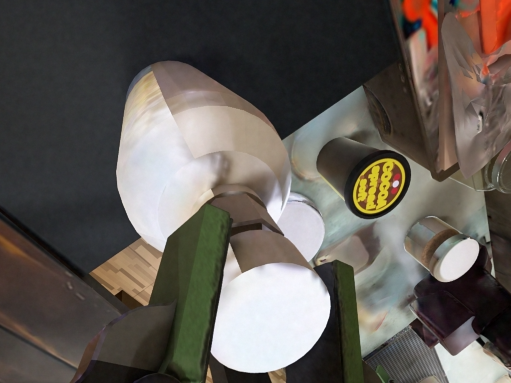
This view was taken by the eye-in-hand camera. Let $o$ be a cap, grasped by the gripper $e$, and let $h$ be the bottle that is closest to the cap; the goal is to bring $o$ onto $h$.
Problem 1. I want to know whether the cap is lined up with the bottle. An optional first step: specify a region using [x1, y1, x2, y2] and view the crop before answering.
[160, 140, 350, 330]
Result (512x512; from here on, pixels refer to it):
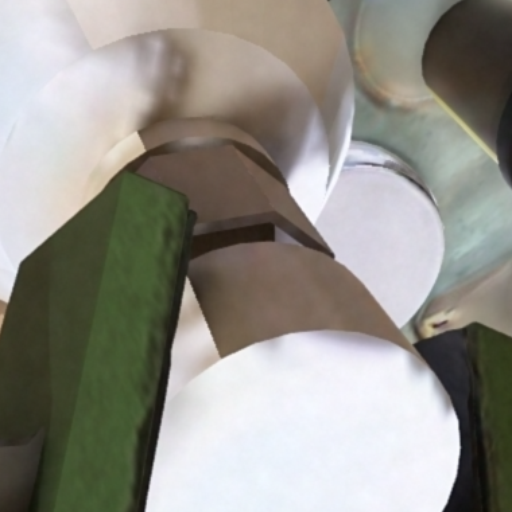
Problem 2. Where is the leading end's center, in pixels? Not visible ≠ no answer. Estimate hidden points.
[248, 375]
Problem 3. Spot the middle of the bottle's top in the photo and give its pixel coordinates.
[229, 312]
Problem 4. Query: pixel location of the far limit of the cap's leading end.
[297, 477]
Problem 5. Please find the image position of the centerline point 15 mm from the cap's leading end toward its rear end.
[287, 462]
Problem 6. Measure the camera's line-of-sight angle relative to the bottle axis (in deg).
40.9
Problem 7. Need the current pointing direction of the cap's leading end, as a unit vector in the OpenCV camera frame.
[-0.26, -0.32, 0.91]
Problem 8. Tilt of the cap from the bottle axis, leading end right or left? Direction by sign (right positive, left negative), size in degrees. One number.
0.8
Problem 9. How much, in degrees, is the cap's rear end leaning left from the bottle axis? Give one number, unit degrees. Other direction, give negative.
0.8
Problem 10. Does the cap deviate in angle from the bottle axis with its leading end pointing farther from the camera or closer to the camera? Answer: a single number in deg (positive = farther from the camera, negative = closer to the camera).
8.1
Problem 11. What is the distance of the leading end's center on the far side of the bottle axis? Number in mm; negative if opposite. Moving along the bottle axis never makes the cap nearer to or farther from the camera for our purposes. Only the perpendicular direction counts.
4.0
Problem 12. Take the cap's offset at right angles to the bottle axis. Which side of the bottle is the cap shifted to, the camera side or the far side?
The far side, 4.0 mm.
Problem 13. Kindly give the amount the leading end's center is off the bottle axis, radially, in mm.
4.2
